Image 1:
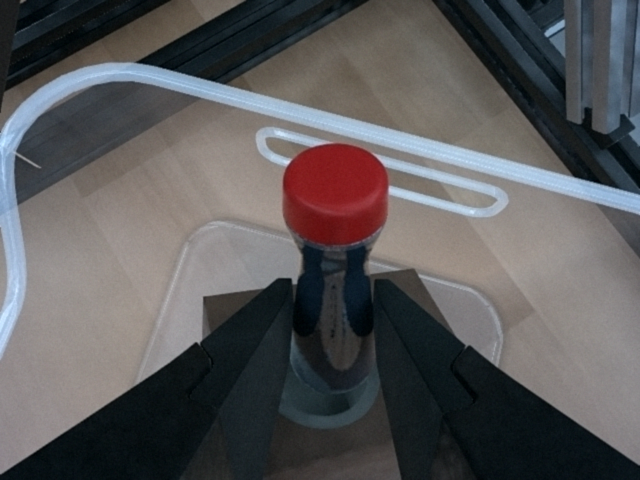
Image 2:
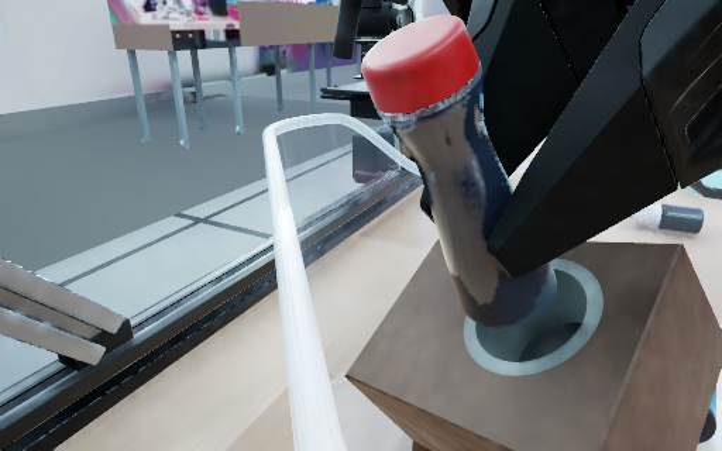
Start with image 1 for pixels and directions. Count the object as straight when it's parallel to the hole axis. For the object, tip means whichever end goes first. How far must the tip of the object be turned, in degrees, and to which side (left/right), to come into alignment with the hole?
8.3 degrees, left

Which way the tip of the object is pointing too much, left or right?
It points too much to the right.

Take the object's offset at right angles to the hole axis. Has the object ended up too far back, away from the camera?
Yes

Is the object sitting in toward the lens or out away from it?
out

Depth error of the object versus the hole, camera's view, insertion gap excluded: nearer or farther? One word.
farther

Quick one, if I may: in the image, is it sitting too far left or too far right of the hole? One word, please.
right

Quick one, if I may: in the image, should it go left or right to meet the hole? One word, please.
left

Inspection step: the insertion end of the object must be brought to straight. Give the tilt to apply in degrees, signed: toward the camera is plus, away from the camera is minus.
9.4°

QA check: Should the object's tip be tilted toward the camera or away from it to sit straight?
The tip should be tilted 9.4° toward the camera.
